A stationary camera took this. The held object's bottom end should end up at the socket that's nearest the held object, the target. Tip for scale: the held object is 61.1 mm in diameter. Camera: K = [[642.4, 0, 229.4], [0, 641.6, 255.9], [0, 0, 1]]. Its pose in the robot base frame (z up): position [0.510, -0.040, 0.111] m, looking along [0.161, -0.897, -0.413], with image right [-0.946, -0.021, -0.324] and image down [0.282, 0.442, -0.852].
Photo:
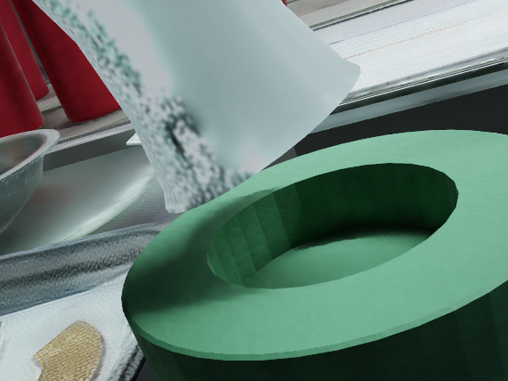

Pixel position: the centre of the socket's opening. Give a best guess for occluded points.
(325, 218)
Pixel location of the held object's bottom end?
(258, 137)
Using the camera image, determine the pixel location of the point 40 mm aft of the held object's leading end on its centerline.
(162, 4)
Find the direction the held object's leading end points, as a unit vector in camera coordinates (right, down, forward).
[0.59, 0.74, 0.32]
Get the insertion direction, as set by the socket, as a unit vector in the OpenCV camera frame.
[0.32, 0.85, 0.41]
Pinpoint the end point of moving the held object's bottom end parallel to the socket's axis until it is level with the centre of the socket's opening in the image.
(283, 214)
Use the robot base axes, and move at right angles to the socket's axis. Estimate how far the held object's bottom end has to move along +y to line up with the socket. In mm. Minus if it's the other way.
11
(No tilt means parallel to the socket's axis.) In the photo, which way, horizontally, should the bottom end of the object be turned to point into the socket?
Left
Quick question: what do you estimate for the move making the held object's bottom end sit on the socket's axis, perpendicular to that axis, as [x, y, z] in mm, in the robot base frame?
[-10.7, 10.6, 0.0]
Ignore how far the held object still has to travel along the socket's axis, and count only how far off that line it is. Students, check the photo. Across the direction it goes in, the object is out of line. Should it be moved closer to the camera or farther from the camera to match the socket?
Closer
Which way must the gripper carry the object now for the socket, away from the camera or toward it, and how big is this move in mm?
Toward the camera, 11 mm.
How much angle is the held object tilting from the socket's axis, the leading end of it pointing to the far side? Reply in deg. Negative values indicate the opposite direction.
-3
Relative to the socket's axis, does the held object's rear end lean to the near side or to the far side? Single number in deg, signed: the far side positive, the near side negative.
3
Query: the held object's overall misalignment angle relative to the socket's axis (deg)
18°
